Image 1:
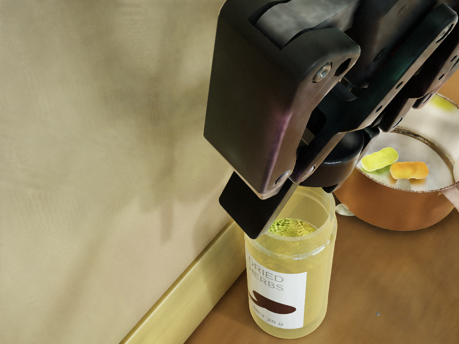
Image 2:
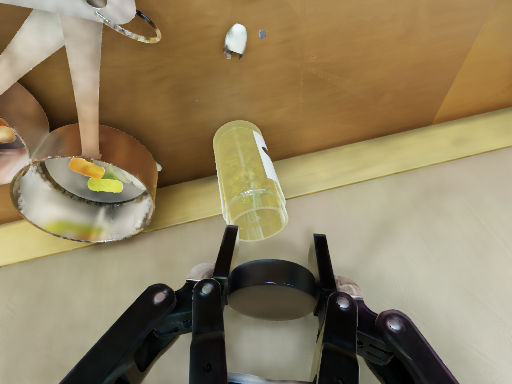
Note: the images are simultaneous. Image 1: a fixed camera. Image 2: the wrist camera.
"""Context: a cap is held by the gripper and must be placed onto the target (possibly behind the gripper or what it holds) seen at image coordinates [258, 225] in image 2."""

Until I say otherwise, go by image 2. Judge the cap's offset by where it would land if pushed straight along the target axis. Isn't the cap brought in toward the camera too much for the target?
Yes
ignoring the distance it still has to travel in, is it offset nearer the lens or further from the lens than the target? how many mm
nearer the lens, 2.8 mm
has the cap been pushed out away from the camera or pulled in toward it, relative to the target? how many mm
pulled in toward the camera, 2.8 mm
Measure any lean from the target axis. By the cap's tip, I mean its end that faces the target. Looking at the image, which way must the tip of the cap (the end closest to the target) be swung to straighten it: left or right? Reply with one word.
left
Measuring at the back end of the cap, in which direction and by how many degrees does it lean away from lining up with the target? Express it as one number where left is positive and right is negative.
+13.8°
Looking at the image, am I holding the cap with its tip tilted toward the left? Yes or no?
No
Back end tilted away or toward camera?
toward
